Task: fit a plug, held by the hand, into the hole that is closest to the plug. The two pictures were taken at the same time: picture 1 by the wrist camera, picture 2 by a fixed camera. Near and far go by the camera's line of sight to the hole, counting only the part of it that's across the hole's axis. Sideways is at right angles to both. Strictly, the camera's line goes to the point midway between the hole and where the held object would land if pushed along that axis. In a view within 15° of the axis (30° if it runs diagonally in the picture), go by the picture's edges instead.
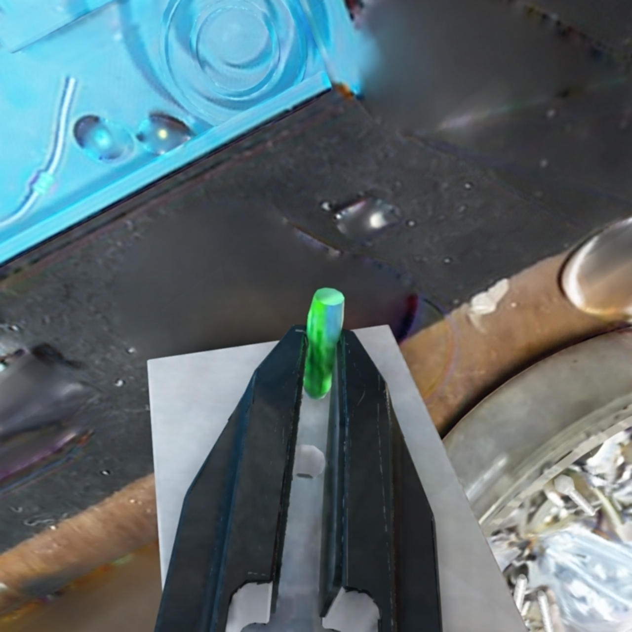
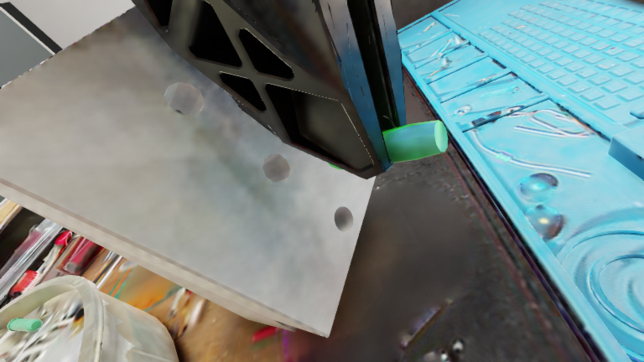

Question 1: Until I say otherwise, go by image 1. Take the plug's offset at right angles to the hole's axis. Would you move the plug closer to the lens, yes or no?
Yes

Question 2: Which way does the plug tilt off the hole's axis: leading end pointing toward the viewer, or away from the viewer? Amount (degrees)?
toward, 10°

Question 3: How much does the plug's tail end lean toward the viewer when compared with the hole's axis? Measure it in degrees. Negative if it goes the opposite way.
-10

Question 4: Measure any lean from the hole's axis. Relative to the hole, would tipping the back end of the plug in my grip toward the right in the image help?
No
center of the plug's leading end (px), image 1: (315, 391)
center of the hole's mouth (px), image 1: (306, 461)
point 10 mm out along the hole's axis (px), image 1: (309, 440)
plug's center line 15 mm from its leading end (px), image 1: (324, 340)
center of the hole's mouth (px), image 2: (276, 168)
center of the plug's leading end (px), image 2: (333, 158)
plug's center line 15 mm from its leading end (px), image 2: (385, 148)
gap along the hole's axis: 23 mm
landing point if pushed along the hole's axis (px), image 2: (286, 180)
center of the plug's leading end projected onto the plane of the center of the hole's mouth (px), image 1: (308, 443)

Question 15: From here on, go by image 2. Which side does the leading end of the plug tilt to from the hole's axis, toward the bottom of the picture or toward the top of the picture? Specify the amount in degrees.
up, 10°

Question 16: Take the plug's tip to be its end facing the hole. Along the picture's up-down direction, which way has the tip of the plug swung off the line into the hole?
Upward
